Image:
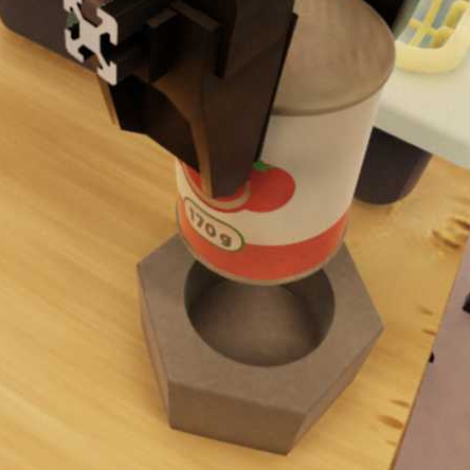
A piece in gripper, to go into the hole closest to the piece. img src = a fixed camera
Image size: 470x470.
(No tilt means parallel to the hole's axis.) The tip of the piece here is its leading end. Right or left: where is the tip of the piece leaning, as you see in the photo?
right
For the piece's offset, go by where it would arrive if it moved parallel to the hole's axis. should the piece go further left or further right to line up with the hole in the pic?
further right
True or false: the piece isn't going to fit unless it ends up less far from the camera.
True
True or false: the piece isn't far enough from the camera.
False
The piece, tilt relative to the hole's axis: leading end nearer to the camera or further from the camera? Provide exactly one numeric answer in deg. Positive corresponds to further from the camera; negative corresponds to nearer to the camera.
1
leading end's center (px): (262, 212)
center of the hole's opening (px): (260, 296)
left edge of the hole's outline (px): (186, 279)
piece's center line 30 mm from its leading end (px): (271, 131)
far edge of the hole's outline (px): (272, 236)
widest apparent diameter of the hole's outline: 153 px
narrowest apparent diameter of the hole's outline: 130 px
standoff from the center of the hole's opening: 37 mm
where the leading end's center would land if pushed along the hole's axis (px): (247, 285)
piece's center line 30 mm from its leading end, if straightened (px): (280, 131)
